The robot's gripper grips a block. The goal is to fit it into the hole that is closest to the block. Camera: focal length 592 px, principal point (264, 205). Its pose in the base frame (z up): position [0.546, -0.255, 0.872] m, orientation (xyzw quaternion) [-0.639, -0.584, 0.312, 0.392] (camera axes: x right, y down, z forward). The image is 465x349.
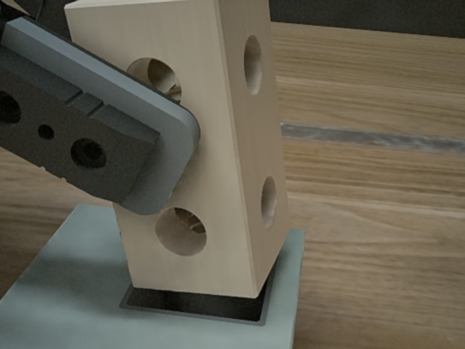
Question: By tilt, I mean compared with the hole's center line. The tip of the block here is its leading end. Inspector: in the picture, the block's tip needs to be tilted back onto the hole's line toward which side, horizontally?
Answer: Left

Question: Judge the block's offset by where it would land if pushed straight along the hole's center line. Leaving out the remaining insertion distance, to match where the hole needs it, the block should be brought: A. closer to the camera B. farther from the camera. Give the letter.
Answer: B

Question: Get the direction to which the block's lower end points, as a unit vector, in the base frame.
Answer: [0.07, 0.16, -0.99]

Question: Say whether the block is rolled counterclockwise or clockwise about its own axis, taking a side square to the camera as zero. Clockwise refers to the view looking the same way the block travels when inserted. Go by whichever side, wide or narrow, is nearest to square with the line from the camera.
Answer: Clockwise

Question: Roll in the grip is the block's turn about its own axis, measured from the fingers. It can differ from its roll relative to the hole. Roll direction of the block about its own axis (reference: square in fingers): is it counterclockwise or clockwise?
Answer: Clockwise

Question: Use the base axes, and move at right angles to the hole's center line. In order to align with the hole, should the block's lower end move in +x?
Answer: No

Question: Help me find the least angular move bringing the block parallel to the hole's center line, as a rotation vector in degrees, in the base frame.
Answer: [-9, 4, 0]

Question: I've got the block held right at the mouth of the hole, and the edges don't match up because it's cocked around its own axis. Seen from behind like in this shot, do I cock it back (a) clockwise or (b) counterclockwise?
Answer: b

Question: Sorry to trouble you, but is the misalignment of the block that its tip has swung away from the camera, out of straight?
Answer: No

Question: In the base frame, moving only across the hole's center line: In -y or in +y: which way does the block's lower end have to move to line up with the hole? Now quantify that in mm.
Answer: -y, 2.3 mm
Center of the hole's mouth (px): (206, 273)
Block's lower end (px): (216, 257)
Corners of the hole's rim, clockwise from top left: (162, 233), (274, 246), (259, 322), (125, 304)
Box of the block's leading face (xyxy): [132, 224, 291, 300]
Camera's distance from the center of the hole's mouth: 14.6 cm
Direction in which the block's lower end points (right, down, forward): [0.10, 0.89, 0.45]
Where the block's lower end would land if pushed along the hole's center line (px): (215, 275)
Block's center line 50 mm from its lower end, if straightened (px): (220, 49)
